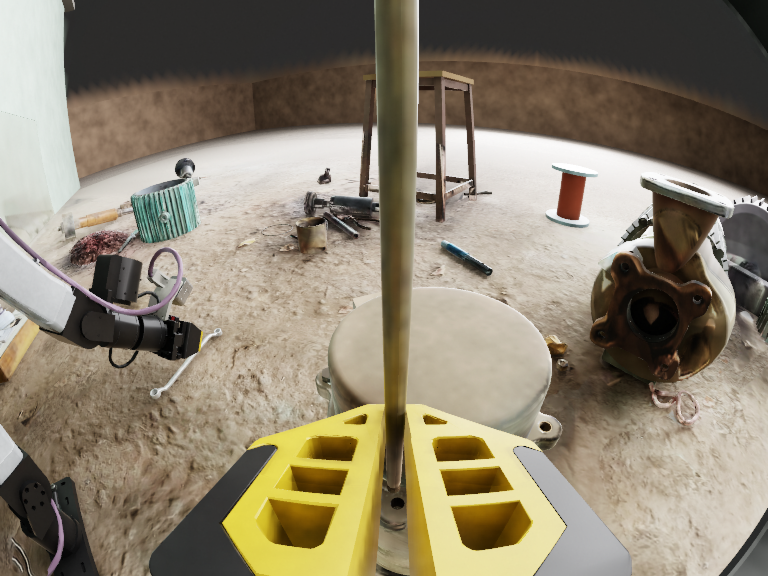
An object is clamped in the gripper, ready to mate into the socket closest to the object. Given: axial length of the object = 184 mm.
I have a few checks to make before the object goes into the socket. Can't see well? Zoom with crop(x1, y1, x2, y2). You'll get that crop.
crop(340, 460, 440, 560)
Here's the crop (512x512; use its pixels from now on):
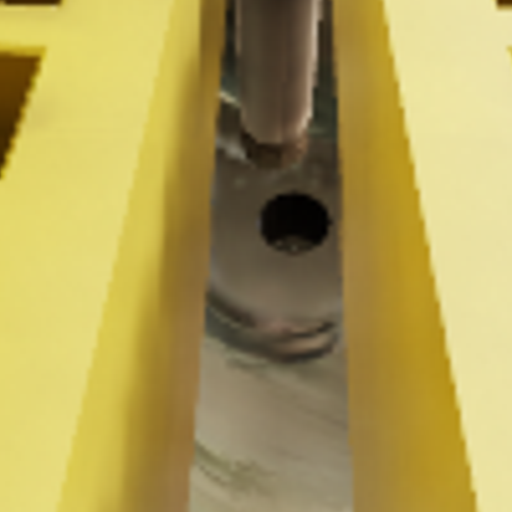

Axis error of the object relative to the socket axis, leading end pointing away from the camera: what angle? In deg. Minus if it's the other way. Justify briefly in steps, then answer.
If it were straight, the object would be seen about 27° from end-on
It's seen about 18° from end-on
Its upper end leans 27 - 18 = 9° nearer to the camera, so its leading end points further from the camera
Final answer: 9

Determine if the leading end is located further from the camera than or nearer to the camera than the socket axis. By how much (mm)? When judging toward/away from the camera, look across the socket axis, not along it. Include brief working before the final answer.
Leading end at [274, 142], socket at [294, 222]
Gap along the axis ≈ 8.2 mm
Pushed straight in, it lands at [274, 184]
Its miss has a component of 37.9 px further from the camera
Scale that way ≈ 10.37 px/mm
Offset = 37.9 / 10.37 = 3.7 mm
Final answer: further, 3.7 mm

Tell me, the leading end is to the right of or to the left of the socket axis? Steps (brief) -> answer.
Leading end at [274, 142], socket at [294, 222]
Gap along the axis ≈ 8.2 mm
Pushed straight in, it lands at [274, 184]
Its miss has a component of 20.9 px to the left
Scale that way ≈ 12.16 px/mm
Offset = 20.9 / 12.16 = 1.7 mm
Final answer: left
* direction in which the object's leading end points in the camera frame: [0.02, 0.78, 0.62]
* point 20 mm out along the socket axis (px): [297, 117]
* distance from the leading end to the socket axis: 4.0 mm
